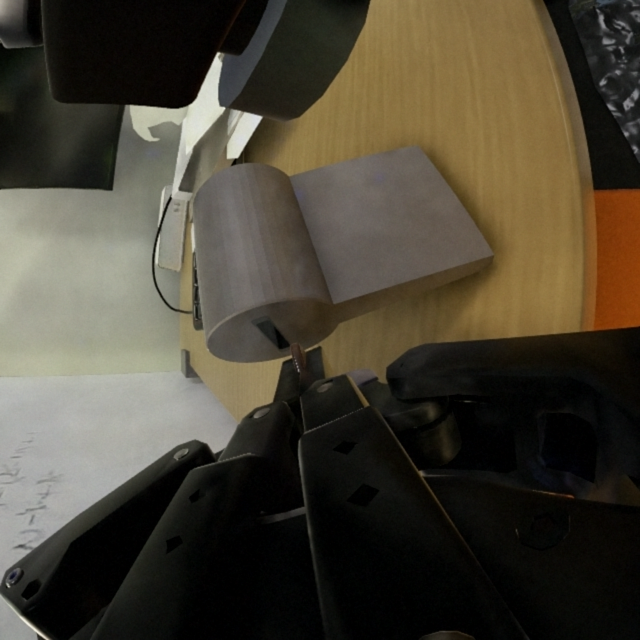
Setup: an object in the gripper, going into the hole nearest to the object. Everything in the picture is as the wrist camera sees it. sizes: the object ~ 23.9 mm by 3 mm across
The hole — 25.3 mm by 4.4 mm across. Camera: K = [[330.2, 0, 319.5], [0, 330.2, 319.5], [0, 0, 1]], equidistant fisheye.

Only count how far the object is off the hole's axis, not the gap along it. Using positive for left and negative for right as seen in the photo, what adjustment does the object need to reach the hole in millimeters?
+6.9 mm

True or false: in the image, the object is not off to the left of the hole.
True

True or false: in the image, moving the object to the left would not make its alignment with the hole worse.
True

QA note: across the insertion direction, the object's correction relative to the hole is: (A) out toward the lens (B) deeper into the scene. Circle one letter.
A

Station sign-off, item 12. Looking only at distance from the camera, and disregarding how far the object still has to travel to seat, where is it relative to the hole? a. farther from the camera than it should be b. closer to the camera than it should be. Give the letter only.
a
